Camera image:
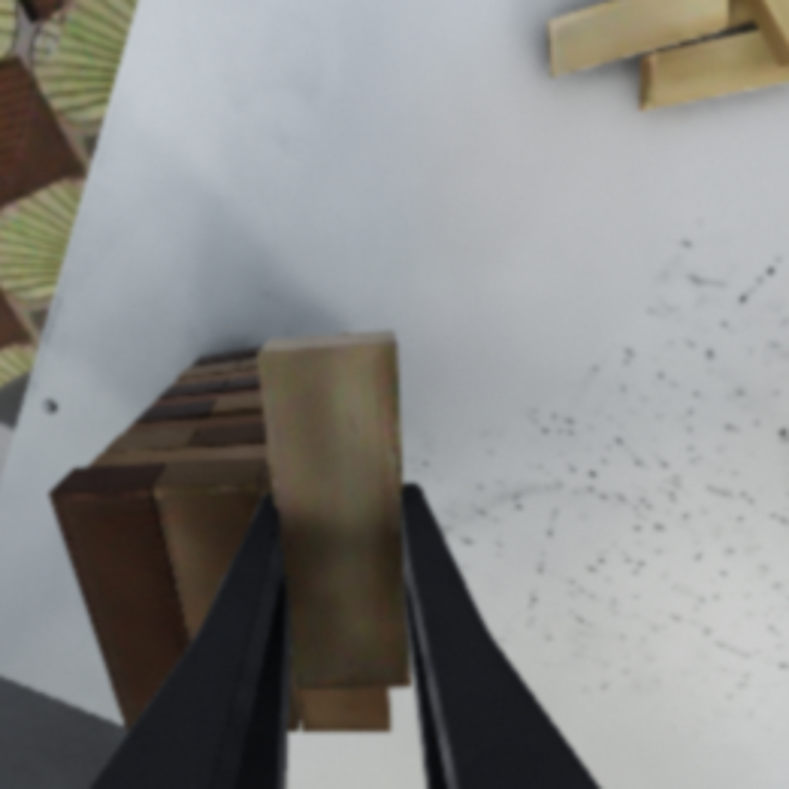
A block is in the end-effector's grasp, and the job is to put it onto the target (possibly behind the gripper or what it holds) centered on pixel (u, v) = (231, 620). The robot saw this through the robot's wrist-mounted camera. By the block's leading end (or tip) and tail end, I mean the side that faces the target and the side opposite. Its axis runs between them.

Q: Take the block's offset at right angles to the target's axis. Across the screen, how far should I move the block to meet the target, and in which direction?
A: 18.7 mm to the left
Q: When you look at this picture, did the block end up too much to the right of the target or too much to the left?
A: right
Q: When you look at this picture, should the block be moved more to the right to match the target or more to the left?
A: left
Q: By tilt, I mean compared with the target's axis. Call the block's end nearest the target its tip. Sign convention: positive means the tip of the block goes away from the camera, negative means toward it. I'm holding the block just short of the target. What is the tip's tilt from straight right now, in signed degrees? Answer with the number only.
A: 4
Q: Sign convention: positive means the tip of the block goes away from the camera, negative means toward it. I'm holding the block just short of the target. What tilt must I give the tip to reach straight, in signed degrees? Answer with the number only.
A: -4
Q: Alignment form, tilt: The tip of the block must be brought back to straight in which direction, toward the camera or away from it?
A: The tip must be brought back 4° toward the camera.
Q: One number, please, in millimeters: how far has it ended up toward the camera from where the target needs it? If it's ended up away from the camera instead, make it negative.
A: +38.3 mm
